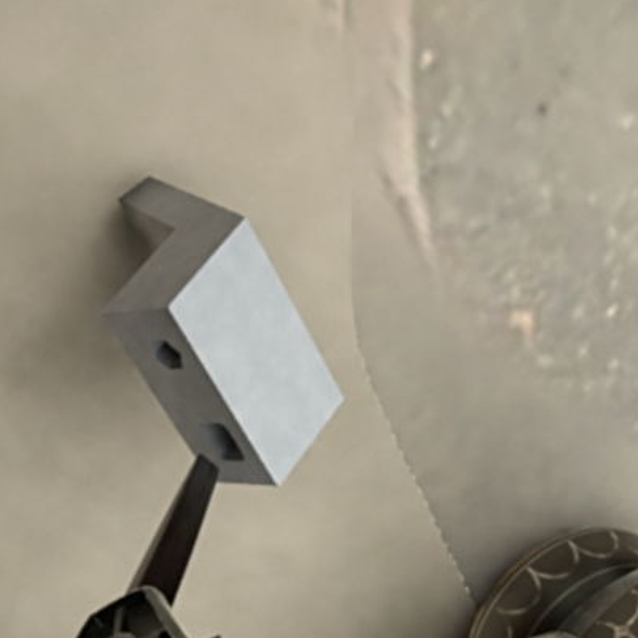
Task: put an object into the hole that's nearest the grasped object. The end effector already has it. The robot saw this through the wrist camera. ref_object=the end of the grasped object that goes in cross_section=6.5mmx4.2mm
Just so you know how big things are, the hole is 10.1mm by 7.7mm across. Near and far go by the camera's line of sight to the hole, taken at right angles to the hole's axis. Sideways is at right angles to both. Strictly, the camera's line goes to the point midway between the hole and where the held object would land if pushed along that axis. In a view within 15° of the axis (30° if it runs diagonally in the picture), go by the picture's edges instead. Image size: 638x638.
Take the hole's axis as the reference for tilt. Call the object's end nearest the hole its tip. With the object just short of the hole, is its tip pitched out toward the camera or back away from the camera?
Back away from the camera
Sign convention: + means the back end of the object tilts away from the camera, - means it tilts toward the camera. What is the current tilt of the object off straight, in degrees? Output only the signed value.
-13
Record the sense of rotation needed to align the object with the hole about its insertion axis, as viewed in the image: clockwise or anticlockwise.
clockwise
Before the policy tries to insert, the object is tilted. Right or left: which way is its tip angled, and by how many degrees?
Left, 11 degrees
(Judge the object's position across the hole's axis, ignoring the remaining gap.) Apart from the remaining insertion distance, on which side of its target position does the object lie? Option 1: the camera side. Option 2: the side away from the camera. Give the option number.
2
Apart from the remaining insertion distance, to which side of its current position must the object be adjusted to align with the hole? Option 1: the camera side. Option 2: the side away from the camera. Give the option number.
1
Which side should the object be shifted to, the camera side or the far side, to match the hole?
The camera side, 3 mm.
